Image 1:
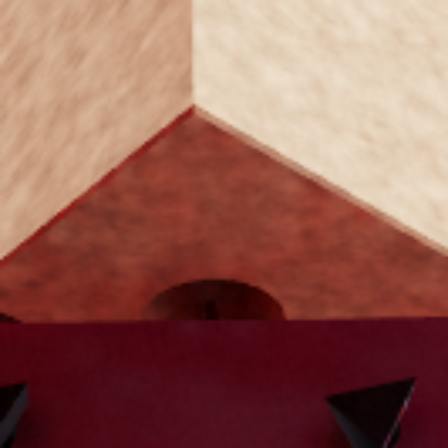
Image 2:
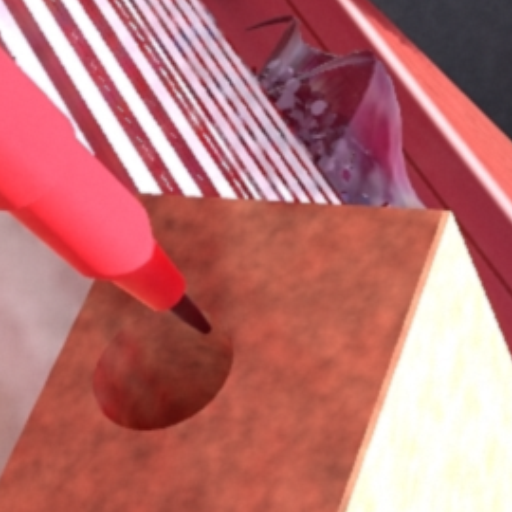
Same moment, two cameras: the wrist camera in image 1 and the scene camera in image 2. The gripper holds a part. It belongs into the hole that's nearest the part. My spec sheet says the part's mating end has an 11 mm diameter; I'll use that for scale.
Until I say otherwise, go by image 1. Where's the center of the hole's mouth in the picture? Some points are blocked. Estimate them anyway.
[213, 322]
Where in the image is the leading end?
[211, 298]
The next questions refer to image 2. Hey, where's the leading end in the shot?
[209, 332]
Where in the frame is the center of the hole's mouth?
[162, 367]
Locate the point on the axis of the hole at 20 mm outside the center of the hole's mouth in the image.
[86, 243]
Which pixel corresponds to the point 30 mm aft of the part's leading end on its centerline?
[37, 169]
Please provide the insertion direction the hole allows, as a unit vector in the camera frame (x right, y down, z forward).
[0.41, 0.68, 0.60]
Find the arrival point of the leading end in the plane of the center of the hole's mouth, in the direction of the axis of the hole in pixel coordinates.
[213, 339]
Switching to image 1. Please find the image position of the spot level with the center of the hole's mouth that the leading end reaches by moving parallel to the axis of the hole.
[210, 289]
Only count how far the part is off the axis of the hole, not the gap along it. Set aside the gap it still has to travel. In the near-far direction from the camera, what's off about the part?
It's too near the camera.
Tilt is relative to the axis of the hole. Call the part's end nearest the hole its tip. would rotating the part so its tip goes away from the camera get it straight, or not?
yes
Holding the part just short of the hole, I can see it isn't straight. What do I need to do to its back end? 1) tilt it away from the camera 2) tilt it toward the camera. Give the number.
2
